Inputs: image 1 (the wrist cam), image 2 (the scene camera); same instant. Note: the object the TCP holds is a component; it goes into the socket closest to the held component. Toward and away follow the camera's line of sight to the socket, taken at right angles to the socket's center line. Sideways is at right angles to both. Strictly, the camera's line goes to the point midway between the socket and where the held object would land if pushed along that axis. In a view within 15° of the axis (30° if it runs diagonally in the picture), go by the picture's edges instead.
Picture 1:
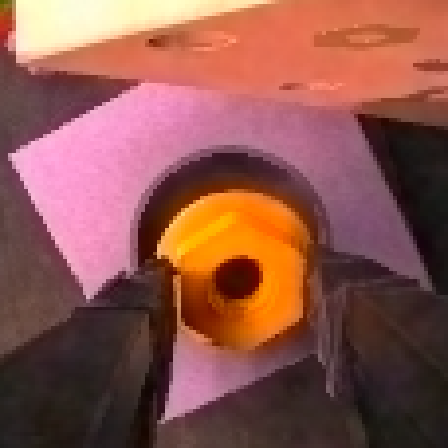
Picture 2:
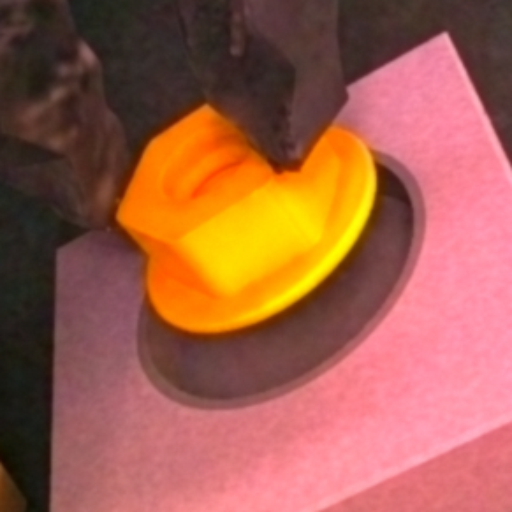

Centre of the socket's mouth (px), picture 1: (230, 248)
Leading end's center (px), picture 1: (237, 270)
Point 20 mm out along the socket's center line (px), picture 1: (234, 273)
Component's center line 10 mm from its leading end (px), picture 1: (240, 284)
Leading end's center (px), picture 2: (262, 230)
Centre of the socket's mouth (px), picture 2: (274, 269)
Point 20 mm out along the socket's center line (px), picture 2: (183, 159)
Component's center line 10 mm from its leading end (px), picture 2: (218, 175)
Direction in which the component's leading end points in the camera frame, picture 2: [0.42, 0.52, 0.74]
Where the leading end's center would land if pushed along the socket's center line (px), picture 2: (275, 246)
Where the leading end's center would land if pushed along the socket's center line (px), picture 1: (236, 266)
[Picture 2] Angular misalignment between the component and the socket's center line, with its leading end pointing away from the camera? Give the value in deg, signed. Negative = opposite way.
-1.5
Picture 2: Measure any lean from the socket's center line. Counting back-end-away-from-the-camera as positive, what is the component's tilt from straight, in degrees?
1.5 degrees
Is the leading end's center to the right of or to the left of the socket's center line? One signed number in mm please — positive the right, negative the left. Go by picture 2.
2
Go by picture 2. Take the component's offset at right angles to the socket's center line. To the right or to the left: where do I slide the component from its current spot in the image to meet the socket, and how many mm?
To the left, 2 mm
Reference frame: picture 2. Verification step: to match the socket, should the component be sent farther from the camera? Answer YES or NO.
NO
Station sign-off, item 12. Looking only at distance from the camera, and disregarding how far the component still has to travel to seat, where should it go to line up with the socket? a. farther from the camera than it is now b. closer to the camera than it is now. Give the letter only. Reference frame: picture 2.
b
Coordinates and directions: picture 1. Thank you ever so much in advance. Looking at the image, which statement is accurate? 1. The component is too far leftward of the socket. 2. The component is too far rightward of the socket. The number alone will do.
2
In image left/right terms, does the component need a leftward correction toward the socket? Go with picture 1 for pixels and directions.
Yes
